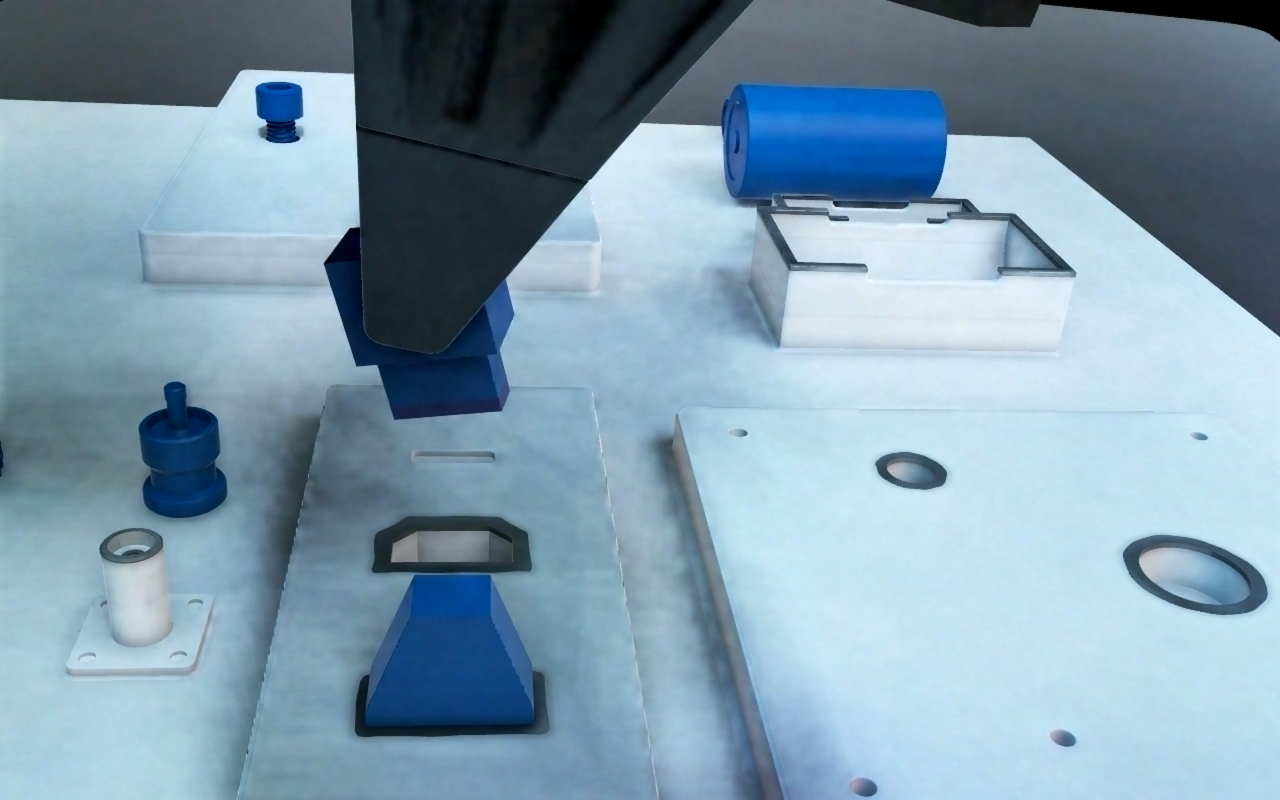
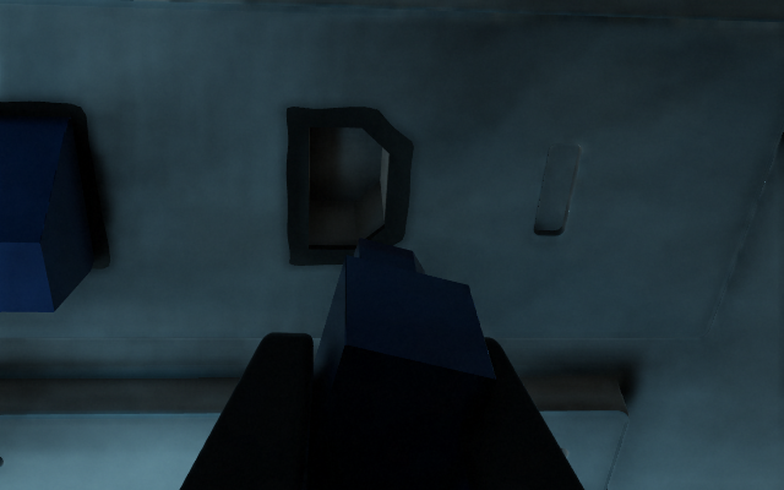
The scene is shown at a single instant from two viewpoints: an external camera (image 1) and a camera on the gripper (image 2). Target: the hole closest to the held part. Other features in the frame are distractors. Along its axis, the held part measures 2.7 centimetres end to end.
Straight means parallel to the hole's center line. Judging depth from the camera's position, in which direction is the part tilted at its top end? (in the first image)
Toward the camera's position
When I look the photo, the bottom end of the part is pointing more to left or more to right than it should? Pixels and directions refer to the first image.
right
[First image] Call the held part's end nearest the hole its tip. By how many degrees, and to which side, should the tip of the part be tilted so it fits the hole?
14° to the left
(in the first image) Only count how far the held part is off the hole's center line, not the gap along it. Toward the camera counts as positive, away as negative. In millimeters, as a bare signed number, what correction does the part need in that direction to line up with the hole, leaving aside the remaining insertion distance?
2.1
